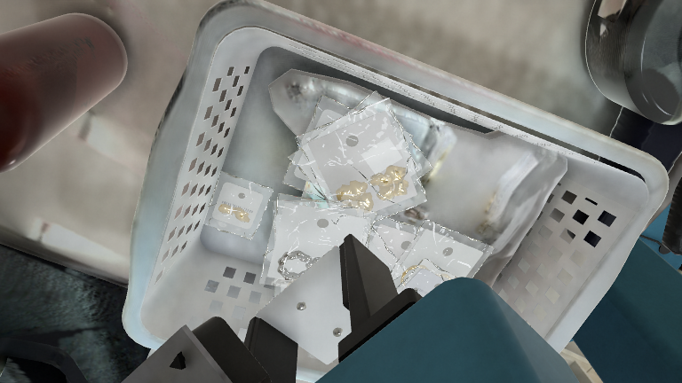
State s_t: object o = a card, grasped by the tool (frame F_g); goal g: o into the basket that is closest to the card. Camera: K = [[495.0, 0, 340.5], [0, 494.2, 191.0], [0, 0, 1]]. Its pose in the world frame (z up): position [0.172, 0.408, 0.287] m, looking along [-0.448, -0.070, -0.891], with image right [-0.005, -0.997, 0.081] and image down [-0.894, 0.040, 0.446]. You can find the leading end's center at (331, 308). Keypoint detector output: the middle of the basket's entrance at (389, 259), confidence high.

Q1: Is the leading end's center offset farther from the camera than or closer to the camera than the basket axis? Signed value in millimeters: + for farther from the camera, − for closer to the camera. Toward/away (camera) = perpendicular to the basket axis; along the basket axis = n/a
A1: -15.7
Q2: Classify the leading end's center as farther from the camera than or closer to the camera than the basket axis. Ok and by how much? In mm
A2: Closer, 15.7 mm
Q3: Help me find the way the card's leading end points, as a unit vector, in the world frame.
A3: [0.01, 0.00, -1.00]
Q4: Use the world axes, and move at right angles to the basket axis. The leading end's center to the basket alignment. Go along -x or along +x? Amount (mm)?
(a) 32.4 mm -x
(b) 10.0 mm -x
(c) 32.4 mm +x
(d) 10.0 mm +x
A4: b
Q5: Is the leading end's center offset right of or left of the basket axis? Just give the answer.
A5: Left
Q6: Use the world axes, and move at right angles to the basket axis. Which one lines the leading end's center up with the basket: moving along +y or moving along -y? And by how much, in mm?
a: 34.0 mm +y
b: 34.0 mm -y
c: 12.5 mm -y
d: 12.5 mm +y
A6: b
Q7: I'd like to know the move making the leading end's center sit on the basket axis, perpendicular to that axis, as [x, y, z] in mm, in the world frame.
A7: [-10.0, -34.0, 0.0]
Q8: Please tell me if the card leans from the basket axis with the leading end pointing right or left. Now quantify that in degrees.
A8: 0°
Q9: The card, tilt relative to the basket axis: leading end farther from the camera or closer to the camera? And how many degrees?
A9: 0°
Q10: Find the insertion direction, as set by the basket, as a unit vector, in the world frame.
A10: [0.00, 0.00, -1.00]
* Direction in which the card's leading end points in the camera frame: [-0.08, -0.45, 0.89]
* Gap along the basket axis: 48.4 mm
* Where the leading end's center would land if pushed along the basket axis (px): (325, 247)
